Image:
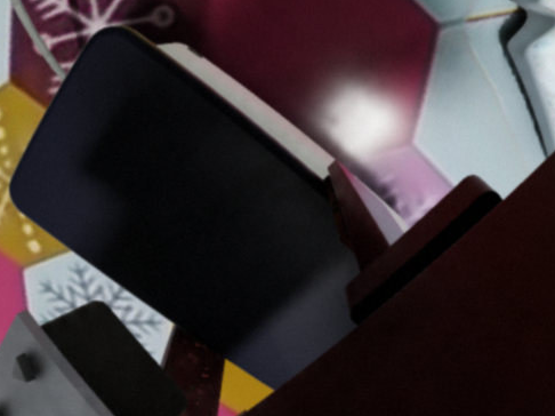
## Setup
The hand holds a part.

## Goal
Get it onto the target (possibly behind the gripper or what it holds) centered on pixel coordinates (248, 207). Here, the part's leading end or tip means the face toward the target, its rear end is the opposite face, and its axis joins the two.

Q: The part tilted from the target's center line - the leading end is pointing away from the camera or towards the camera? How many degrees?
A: 1° away
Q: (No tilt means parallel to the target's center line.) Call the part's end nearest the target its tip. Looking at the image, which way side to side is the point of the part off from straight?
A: Left
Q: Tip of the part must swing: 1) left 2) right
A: 2
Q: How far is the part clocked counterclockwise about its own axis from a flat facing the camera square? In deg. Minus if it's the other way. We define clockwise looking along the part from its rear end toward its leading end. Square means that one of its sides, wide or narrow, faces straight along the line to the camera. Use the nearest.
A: -26
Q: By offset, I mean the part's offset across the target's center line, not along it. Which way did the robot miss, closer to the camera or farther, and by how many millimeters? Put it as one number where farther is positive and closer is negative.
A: -3 mm
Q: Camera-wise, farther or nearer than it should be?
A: Nearer
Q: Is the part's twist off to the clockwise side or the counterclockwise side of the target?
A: clockwise
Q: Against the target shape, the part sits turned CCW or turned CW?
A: CW
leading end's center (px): [233, 244]
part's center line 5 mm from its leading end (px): [232, 251]
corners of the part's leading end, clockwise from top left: [114, 14], [454, 303], [318, 407], [10, 190]
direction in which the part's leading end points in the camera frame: [0.08, -0.51, 0.86]
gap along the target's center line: 40 mm
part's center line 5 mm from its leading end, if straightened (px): [231, 251]
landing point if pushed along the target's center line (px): [247, 200]
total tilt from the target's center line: 2°
